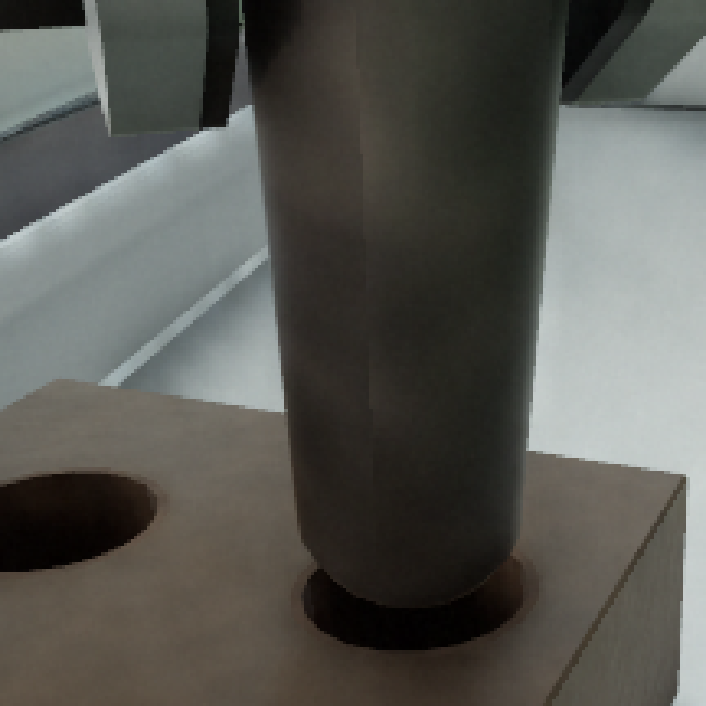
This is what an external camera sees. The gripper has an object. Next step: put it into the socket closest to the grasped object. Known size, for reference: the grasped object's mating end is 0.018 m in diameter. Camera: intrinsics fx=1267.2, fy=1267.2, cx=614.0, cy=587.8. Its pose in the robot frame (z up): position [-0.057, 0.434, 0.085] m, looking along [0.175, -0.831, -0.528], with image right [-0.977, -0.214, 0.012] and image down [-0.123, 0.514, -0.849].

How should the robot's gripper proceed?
Swing the object's top 3° to the left and 16° away from the viewer, pivoting on its leading end. Then guide it straight in.
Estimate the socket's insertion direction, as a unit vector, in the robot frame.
[0.00, 0.00, -1.00]
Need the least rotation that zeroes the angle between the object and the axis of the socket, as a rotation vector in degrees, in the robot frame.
[14, 9, 0]
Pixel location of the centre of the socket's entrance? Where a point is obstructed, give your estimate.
(416, 587)
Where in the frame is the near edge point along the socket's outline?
(422, 651)
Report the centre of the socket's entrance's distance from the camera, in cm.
10.8 cm
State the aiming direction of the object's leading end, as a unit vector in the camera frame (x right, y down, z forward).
[-0.11, 0.67, 0.73]
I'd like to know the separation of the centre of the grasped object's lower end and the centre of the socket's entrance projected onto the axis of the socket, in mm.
4.6
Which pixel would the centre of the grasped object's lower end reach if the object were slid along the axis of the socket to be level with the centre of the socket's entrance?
(415, 587)
